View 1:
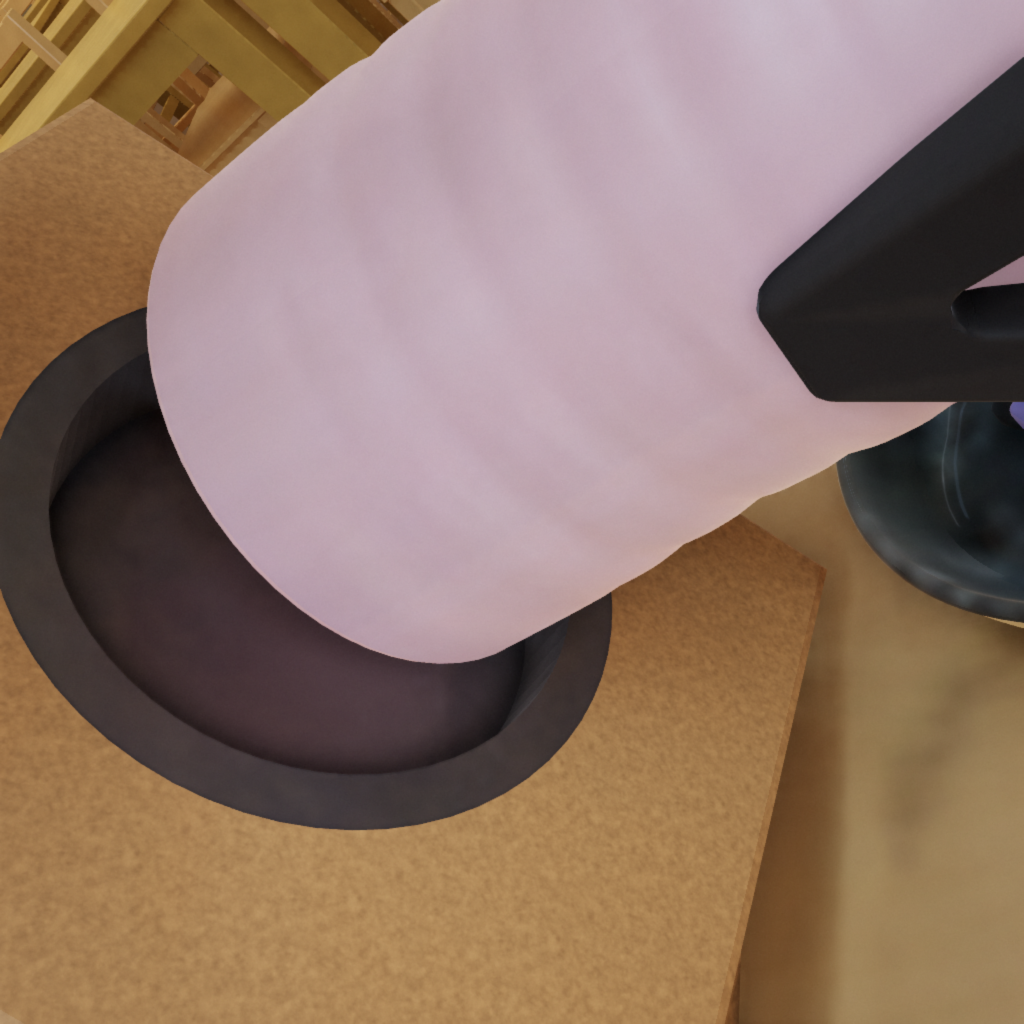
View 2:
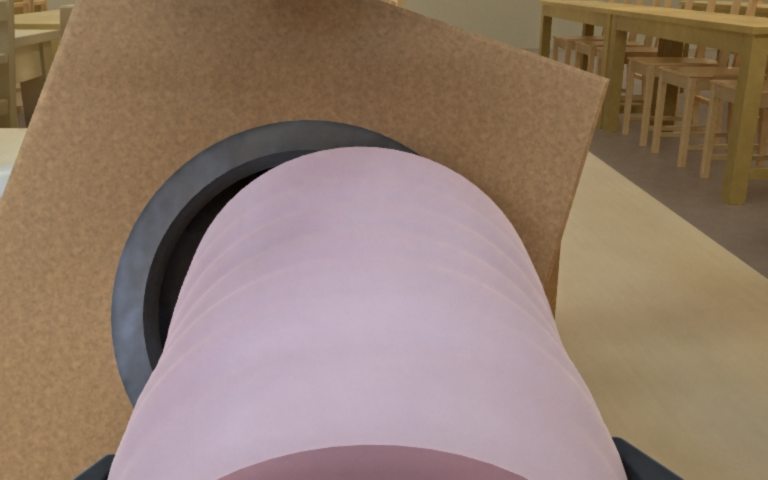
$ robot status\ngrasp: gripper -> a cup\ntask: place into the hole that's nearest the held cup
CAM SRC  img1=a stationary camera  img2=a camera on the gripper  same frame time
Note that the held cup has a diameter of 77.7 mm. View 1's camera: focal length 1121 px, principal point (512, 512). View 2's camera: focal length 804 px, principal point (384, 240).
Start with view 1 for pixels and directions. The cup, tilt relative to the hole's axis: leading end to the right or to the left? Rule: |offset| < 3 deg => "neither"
Left
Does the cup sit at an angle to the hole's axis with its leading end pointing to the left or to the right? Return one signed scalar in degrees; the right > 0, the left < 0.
-22
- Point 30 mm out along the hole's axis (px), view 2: (306, 313)
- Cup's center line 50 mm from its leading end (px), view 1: (658, 231)
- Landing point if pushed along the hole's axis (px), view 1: (355, 467)
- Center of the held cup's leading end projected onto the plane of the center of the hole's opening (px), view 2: (359, 317)
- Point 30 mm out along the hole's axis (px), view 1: (402, 394)
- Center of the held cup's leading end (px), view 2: (362, 318)
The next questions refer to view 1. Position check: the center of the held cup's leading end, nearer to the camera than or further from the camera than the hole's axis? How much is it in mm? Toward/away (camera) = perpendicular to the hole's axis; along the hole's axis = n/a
Further, 11.9 mm
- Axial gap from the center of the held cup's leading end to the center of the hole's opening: 14.6 mm
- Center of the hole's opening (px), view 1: (333, 523)
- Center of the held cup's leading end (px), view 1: (386, 408)
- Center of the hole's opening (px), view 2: (310, 311)
